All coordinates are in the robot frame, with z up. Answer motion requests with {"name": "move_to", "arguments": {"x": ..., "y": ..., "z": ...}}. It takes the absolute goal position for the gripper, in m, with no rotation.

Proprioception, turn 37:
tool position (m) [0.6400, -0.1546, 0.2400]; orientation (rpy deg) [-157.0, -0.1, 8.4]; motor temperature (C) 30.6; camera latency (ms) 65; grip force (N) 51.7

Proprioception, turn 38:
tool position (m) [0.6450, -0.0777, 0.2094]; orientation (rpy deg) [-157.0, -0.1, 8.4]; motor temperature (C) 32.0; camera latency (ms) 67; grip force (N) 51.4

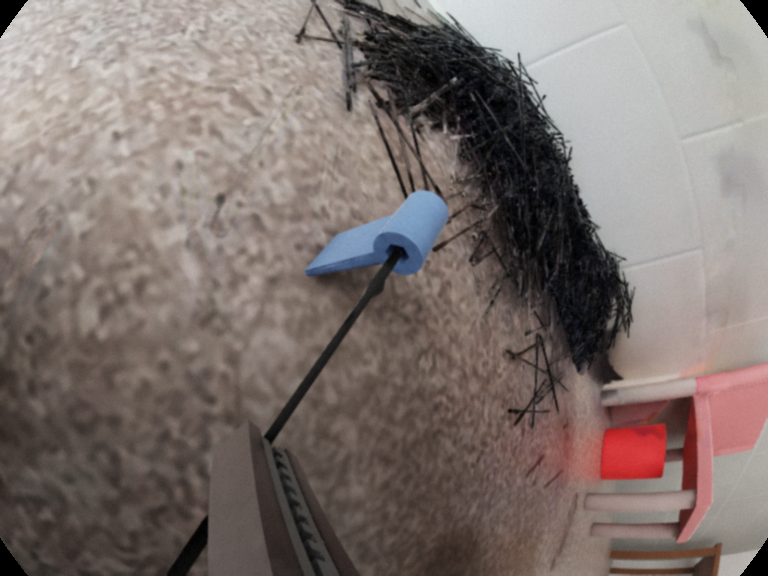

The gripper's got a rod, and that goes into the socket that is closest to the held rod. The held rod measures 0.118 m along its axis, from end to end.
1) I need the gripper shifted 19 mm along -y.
{"name": "move_to", "arguments": {"x": 0.6450, "y": -0.0967, "z": 0.2094}}
